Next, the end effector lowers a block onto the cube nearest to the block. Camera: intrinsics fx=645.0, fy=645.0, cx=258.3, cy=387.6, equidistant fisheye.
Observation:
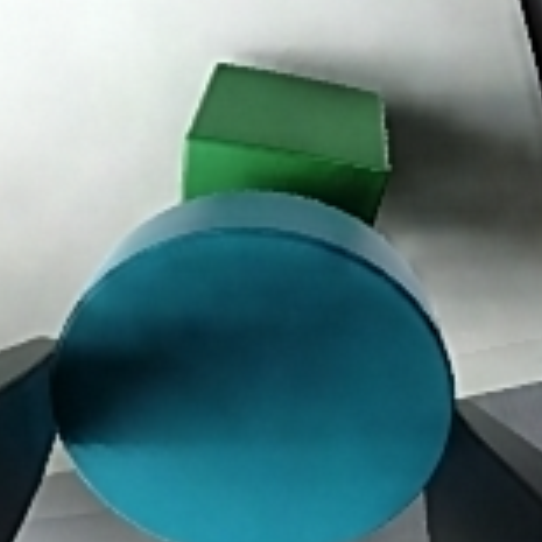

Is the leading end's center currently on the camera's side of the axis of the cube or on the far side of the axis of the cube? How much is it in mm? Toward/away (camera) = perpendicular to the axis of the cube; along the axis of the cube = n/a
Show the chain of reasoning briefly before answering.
Leading end at (255, 364), cube at (273, 234)
Gap along the axis ≈ 12.1 mm
Pushed straight on, it lands at (264, 305)
Its miss has a component of 71.5 px away from the camera
Scale that way ≈ 5.11 px/mm
Offset = 71.5 / 5.11 = 14.0 mm
Answer: 14.0 mm to the far side

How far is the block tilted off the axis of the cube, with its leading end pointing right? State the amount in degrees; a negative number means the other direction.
-1

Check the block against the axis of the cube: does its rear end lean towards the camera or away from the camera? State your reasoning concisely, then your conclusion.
If it were straight, the block would be seen about 50° from end-on
It's seen about 33° from end-on
Its rear end leans 50 - 33 = 17° towards the camera, so its leading end points away from the camera
Answer: Towards
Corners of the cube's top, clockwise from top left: (181, 135), (393, 172), (346, 318), (173, 289)
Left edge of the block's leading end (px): (78, 342)
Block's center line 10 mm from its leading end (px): (251, 406)
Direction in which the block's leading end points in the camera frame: [0.05, -0.57, 0.82]
